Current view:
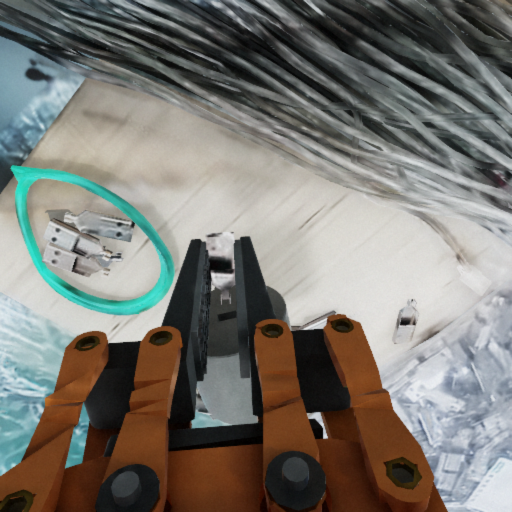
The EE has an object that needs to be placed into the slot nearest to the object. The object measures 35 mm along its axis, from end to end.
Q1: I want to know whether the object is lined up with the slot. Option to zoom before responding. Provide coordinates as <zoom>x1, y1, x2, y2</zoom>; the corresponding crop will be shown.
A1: <zoom>120, 200, 290, 370</zoom>
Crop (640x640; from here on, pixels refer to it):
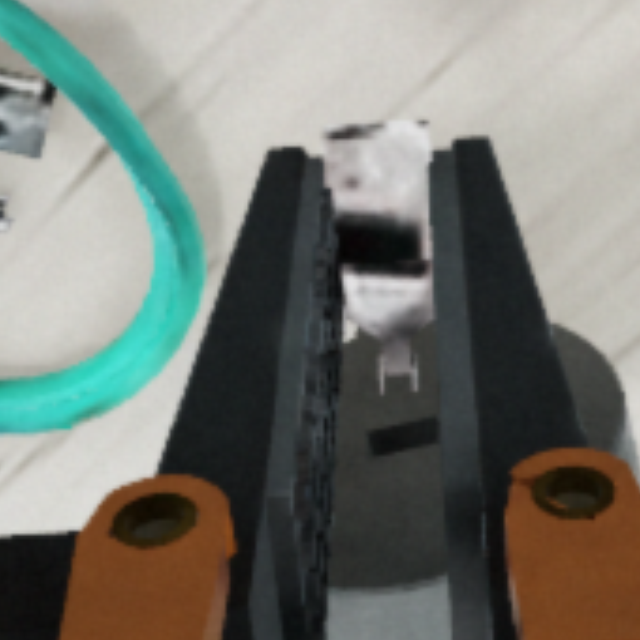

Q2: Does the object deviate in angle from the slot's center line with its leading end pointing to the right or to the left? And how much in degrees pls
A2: left, 10°

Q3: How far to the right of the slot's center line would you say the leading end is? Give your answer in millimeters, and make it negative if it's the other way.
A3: +0.1

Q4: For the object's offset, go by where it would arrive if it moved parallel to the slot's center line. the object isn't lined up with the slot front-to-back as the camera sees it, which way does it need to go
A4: back, away from the camera

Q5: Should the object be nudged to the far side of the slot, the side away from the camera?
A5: Yes

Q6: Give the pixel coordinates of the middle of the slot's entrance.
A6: (414,434)

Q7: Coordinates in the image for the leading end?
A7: (398,382)

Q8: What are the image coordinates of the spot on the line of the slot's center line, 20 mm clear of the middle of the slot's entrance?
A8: (373,308)

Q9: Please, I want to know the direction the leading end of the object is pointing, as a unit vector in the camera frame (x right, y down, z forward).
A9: [0.04, 0.87, 0.49]

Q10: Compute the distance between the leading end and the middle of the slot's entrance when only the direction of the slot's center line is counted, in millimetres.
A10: 9.8 mm

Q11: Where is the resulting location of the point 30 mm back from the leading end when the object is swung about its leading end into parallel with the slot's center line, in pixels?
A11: (331,176)

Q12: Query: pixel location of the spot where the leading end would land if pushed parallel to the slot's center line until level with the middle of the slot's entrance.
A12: (418,443)
